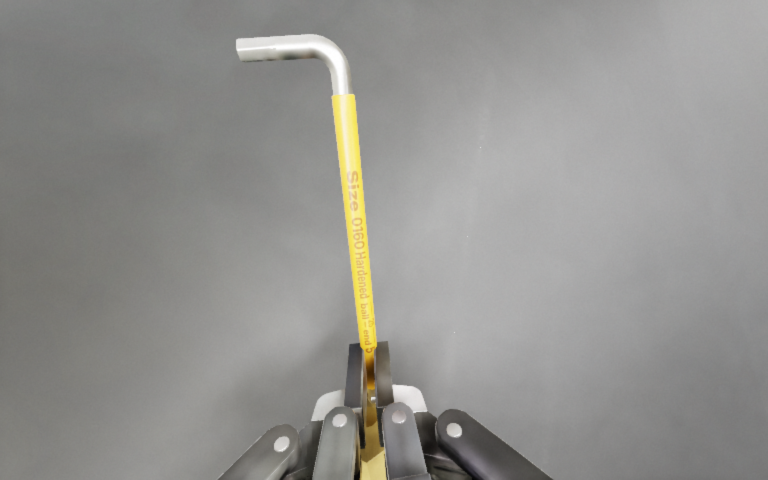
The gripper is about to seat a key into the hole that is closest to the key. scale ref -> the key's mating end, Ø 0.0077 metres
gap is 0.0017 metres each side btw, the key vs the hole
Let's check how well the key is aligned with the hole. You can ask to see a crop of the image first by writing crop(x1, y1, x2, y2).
crop(330, 360, 430, 460)
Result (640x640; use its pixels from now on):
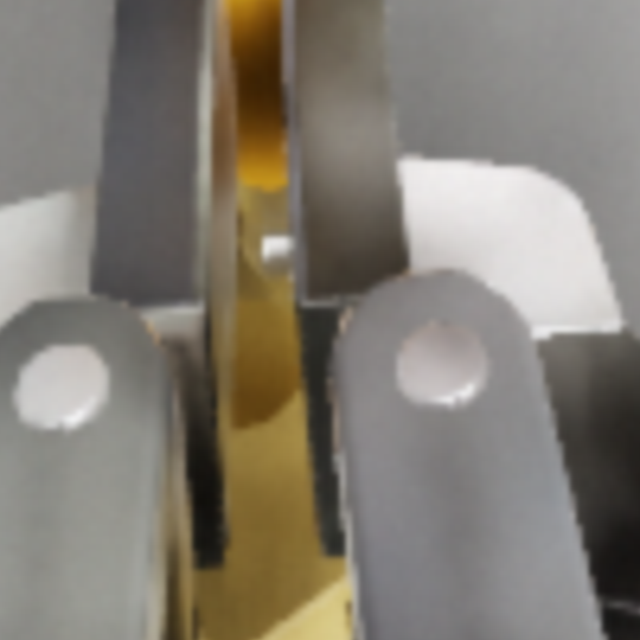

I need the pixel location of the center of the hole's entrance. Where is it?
(237, 363)

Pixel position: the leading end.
(283, 255)

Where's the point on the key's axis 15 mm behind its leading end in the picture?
(268, 115)

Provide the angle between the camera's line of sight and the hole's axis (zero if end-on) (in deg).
39 degrees

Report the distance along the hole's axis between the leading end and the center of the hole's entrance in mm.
1 mm

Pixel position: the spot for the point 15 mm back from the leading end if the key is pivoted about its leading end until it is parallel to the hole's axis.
(253, 114)

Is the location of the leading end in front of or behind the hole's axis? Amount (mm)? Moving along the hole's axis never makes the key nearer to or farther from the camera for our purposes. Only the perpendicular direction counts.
Behind, 7 mm

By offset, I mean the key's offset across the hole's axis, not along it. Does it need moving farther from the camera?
No.

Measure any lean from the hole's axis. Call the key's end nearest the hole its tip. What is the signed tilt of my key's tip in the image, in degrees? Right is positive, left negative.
-4°

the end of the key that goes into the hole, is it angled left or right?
left
